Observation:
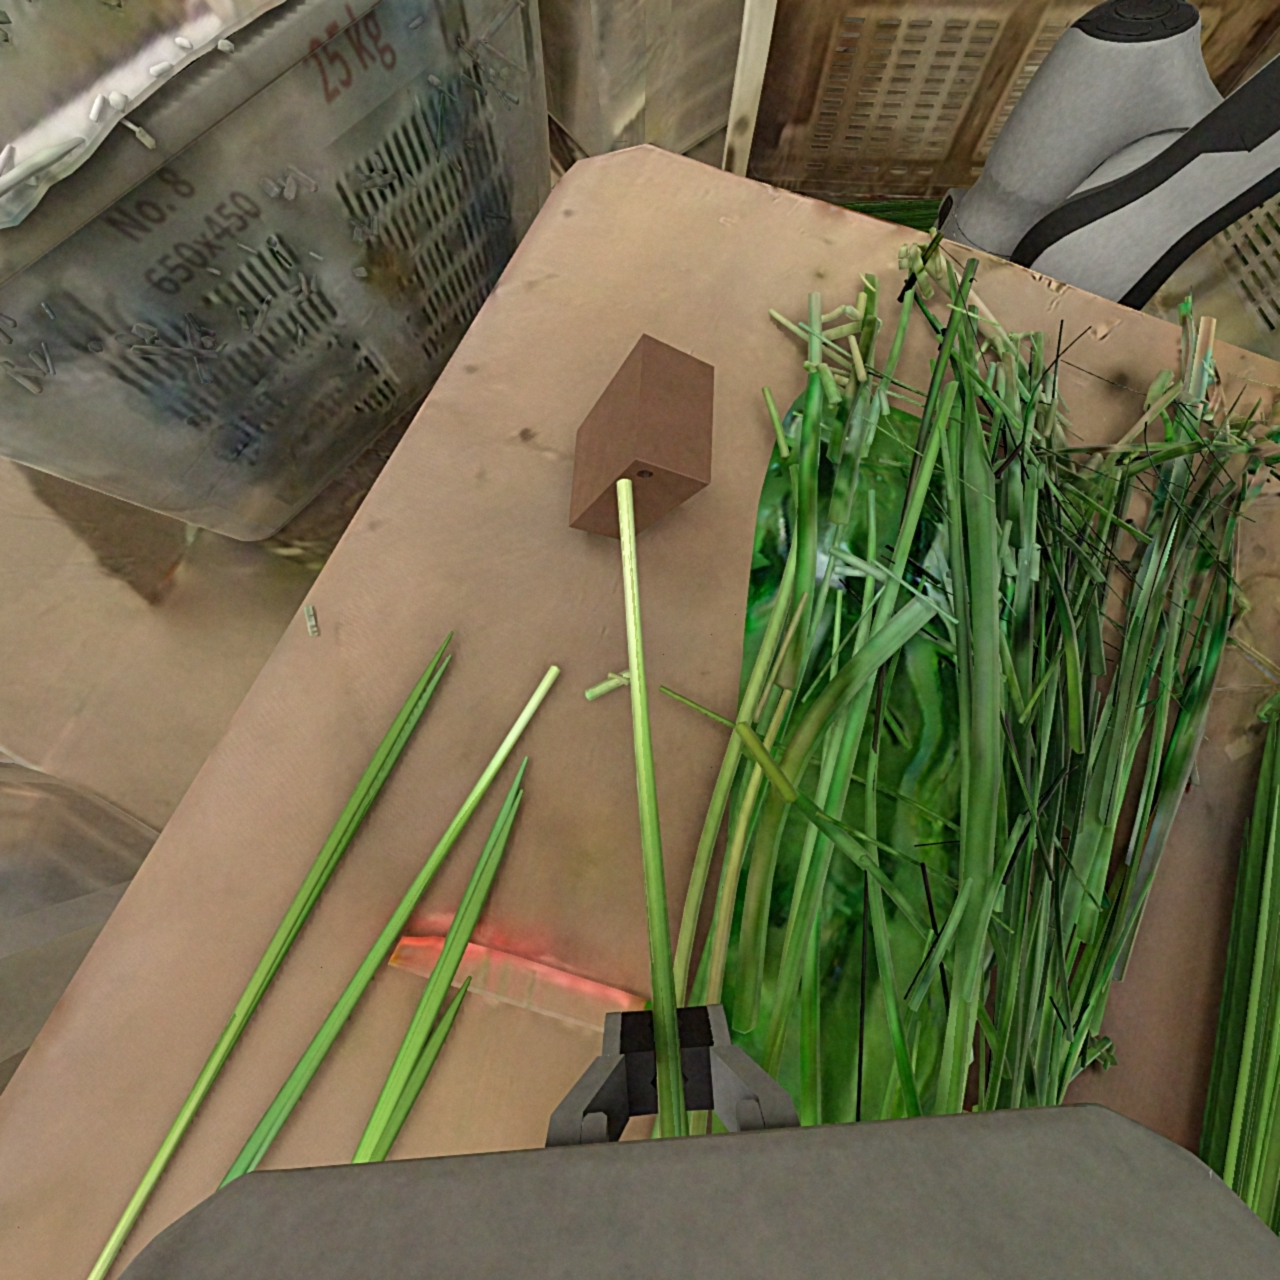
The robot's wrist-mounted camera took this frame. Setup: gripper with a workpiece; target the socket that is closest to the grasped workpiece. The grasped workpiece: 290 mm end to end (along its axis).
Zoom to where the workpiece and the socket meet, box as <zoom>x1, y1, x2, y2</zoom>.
<zoom>530, 420, 710, 600</zoom>
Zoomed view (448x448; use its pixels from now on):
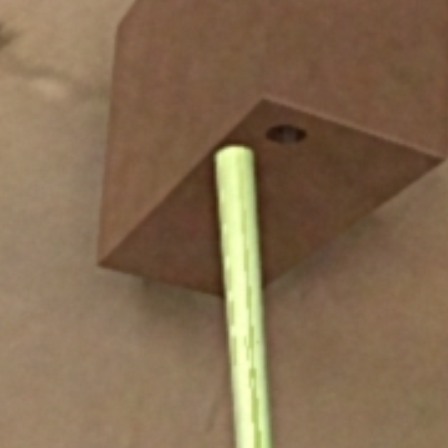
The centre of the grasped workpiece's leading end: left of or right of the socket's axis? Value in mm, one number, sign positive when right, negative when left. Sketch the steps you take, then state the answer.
Leading end at (233, 146), socket at (285, 134)
Gap along the axis ≈ 5.1 mm
Pushed straight in, it lands at (236, 111)
Its miss has a component of 51.0 px left
Scale that way ≈ 7.35 px/mm
Offset = 51.0 / 7.35 = 6.9 mm
So: -6.9
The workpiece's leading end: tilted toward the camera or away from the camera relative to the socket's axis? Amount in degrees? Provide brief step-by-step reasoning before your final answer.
If it were straight, the workpiece would be seen about 61° from end-on
It's seen about 68° from end-on
Its rear end leans 68 - 61 = 7° away from the camera, so its leading end points toward the camera
So: toward, 7°
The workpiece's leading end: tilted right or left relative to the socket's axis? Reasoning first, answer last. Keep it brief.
Leading end at (233, 146)
30 mm back along its center line: (249, 368)
If it were straight, that would be at (219, 361)
The difference has a component of 30.4 px right
At about 7.69 px/mm, that's 30.4 / 7.69 = 4.0 mm
Its rear end leans asin(4.0 / 30) = 8° that way, so its leading end points left
So: left
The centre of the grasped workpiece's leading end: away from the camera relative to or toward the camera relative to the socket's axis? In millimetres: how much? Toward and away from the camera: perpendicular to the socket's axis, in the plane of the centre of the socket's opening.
toward, 5.1 mm
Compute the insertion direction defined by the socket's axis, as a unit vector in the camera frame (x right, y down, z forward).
[0.06, -0.98, 0.18]
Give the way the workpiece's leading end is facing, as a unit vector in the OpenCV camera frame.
[-0.07, -1.00, 0.07]
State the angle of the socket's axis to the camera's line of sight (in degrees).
61°
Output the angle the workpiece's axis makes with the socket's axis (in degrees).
10°
